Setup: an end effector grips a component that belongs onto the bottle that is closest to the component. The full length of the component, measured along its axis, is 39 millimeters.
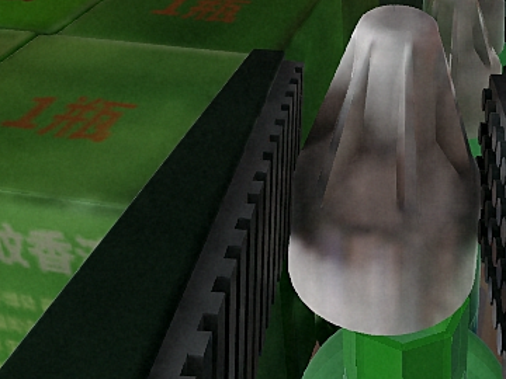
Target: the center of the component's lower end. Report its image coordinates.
[381, 261]
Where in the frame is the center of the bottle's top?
[405, 297]
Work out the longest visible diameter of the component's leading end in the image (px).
186 px
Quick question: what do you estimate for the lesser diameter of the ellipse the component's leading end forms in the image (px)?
135 px
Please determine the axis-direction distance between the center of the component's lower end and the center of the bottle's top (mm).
18 mm
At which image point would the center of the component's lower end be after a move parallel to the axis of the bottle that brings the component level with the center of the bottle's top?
[383, 352]
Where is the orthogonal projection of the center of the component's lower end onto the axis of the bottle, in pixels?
[405, 210]
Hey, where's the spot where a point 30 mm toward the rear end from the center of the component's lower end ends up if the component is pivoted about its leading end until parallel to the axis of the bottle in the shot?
[379, 82]
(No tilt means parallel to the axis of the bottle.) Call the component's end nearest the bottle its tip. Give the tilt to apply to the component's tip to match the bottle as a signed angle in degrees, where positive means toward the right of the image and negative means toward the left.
+3.8°
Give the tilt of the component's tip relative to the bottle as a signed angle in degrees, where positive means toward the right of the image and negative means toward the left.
-3.8°
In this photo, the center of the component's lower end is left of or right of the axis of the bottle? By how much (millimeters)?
left, 4 mm
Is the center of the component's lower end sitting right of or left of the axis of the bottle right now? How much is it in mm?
left, 4 mm
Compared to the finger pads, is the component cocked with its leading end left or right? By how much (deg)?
right, 0.2°
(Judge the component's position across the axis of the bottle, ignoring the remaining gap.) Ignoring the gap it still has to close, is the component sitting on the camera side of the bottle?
Yes
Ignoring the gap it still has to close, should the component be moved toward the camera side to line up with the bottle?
No
